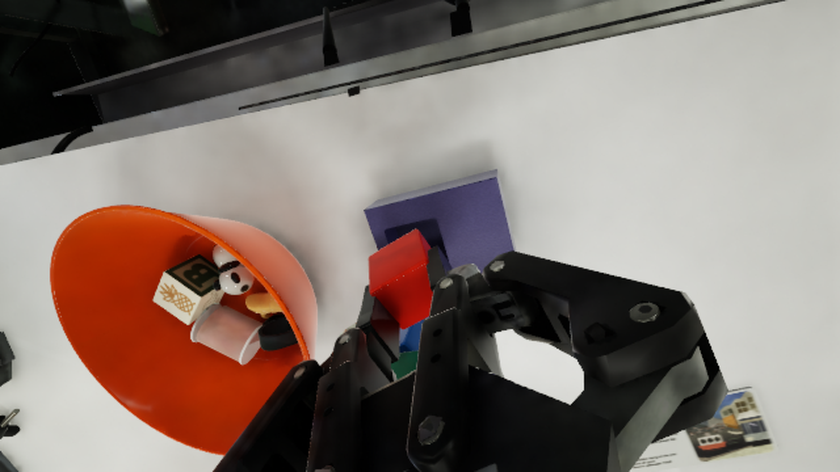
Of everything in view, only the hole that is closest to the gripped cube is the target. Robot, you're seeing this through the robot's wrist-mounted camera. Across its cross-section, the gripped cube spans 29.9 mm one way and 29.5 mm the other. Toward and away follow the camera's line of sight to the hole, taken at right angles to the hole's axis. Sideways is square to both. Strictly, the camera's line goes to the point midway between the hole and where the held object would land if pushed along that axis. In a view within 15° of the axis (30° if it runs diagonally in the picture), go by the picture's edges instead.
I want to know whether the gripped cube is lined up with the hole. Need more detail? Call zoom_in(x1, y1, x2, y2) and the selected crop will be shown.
zoom_in(350, 210, 490, 350)
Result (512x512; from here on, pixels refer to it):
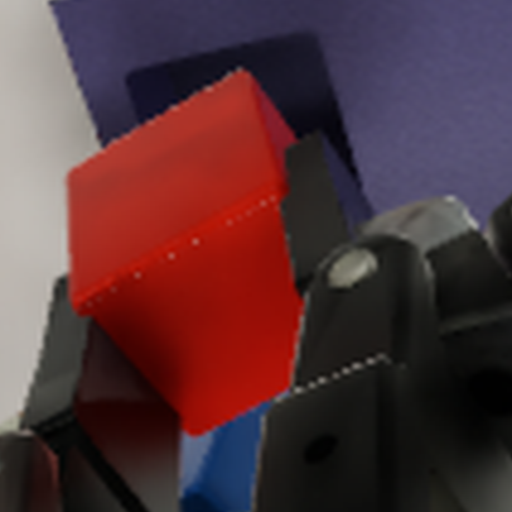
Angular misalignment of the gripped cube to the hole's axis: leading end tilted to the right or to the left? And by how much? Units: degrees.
22.3° left
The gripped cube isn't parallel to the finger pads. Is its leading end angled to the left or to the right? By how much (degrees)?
0.3° left
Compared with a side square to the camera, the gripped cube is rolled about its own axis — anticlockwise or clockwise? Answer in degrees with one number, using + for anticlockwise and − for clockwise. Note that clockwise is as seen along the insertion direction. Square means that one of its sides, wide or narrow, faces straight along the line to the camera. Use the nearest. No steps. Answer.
21.8
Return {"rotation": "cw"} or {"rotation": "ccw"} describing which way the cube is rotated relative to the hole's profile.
{"rotation": "ccw"}
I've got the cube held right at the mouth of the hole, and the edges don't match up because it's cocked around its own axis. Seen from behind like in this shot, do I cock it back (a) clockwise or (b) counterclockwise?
a
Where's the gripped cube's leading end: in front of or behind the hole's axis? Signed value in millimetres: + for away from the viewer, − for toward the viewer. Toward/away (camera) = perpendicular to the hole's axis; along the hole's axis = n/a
1.1
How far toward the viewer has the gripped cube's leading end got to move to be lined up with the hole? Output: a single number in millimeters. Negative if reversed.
1.1
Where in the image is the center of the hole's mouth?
[245, 142]
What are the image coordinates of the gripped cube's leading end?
[206, 189]
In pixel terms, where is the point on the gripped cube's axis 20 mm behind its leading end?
[223, 275]
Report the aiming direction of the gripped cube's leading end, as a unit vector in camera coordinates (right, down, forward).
[-0.14, -0.49, 0.86]
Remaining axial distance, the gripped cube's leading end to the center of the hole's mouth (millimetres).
16.9 mm
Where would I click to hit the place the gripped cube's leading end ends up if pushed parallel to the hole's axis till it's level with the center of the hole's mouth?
[234, 143]
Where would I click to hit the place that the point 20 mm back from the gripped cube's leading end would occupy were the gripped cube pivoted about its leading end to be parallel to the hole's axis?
[166, 254]
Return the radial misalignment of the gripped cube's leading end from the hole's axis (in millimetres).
1.8
